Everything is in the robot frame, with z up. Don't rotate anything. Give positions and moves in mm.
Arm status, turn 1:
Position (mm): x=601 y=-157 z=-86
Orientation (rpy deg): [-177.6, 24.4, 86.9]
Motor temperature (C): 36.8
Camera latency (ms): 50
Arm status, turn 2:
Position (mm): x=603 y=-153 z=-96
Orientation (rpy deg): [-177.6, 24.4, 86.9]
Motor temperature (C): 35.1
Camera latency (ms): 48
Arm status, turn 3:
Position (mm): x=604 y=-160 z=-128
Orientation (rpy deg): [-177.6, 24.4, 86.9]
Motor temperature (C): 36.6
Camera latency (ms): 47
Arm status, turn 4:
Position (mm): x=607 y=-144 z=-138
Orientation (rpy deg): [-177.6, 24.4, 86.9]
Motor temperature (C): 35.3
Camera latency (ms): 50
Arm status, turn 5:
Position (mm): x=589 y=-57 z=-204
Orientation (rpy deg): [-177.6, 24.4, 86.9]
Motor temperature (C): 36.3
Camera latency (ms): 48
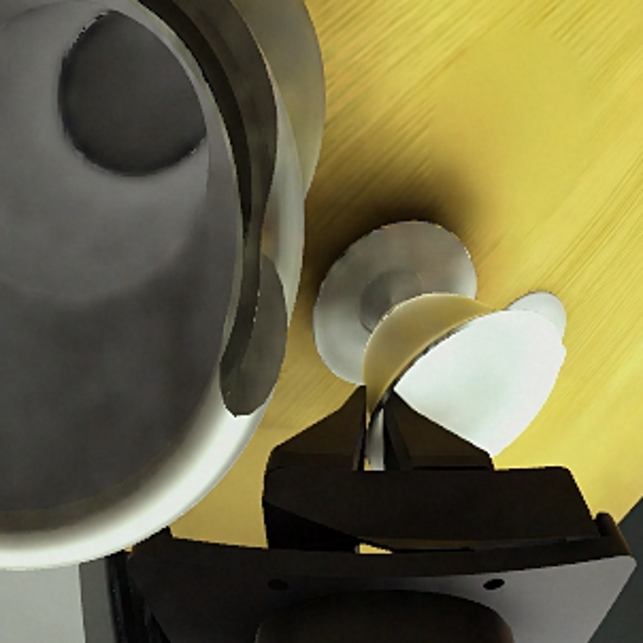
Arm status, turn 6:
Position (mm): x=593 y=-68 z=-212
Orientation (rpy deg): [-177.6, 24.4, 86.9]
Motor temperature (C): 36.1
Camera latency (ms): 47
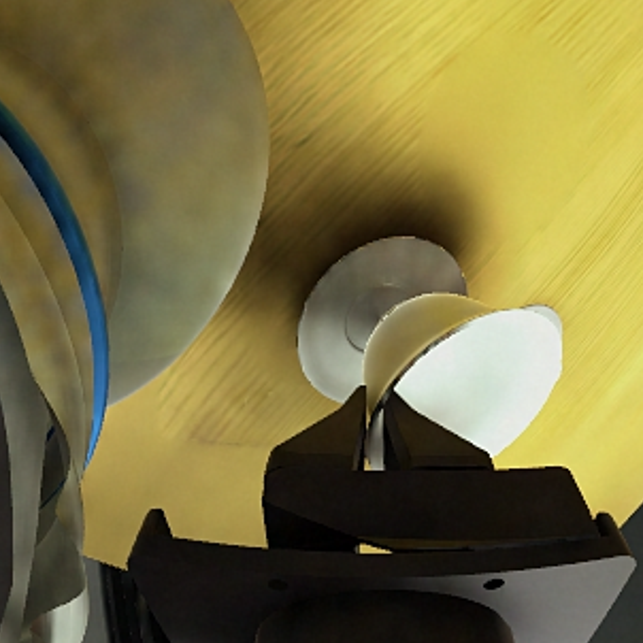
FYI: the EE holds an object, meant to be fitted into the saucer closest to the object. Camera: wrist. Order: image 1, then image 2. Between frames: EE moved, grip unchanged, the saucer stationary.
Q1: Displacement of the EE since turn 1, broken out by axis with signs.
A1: x=-8 y=89 z=-126
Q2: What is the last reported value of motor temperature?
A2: 36.1 C
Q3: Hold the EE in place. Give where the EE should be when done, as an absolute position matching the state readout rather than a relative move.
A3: x=593 y=-68 z=-212
